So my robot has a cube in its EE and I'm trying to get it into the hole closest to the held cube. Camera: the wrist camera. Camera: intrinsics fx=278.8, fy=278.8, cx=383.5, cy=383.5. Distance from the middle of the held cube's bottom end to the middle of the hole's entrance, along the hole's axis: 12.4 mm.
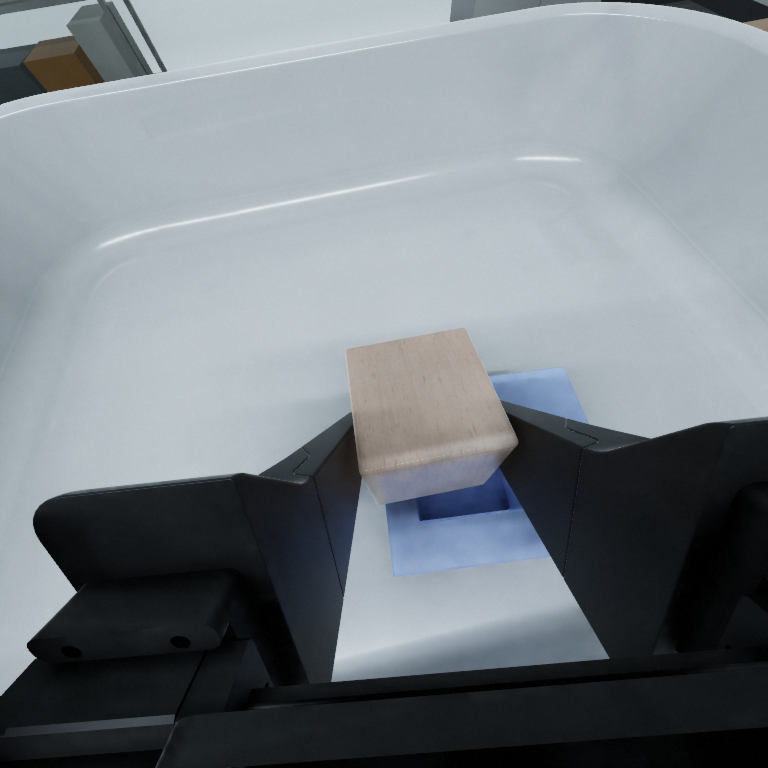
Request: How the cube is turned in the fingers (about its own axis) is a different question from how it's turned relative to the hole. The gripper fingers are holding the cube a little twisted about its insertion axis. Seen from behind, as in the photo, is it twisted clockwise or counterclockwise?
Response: Counterclockwise

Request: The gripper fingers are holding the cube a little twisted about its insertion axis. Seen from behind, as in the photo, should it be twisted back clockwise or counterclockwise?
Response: Clockwise

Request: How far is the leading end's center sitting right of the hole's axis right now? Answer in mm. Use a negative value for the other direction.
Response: -21.7

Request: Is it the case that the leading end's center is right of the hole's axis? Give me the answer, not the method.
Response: no

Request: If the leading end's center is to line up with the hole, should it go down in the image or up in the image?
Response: down

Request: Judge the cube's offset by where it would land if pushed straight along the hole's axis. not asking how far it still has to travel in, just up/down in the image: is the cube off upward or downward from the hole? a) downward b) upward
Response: b

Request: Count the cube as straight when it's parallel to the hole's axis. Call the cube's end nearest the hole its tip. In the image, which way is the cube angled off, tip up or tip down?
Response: Tip down

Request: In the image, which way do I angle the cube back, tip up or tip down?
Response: Tip up

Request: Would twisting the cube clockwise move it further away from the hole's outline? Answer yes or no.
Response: No

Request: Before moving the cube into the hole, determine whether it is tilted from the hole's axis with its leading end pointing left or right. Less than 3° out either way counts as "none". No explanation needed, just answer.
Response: none
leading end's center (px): (417, 442)
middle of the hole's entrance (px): (462, 457)
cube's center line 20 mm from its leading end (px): (418, 423)
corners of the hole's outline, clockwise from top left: (402, 413), (499, 401), (532, 509), (419, 523)
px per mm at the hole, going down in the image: 2.1
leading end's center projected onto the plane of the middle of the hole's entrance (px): (416, 447)
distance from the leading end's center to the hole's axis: 22.2 mm
